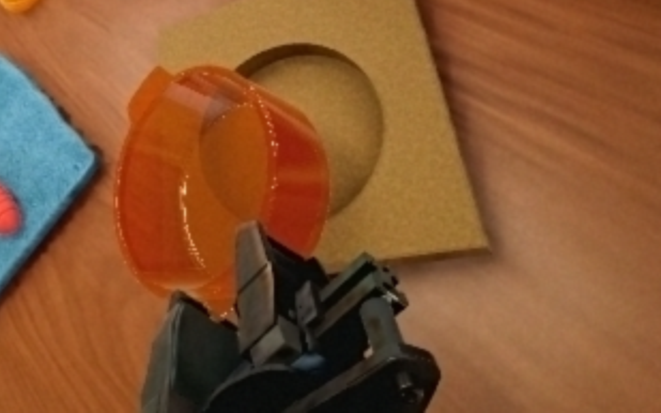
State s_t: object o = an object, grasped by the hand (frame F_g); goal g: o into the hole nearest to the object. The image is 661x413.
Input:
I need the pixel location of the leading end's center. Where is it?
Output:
(248, 190)
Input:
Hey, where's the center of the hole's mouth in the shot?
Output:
(283, 131)
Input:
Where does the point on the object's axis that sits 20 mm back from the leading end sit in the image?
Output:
(215, 183)
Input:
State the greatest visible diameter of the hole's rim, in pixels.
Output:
196
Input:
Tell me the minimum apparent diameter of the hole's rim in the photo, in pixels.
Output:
175
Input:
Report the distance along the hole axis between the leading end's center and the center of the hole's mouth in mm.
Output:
13.1 mm
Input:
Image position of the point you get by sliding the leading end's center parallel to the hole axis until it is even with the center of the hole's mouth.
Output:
(261, 197)
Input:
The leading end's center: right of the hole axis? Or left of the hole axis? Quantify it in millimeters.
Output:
12.7 mm left
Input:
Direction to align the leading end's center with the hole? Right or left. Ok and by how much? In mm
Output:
12.7 mm right
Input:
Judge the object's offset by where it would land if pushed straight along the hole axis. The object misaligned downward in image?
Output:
Yes
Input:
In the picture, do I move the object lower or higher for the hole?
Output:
Move it higher in the picture.
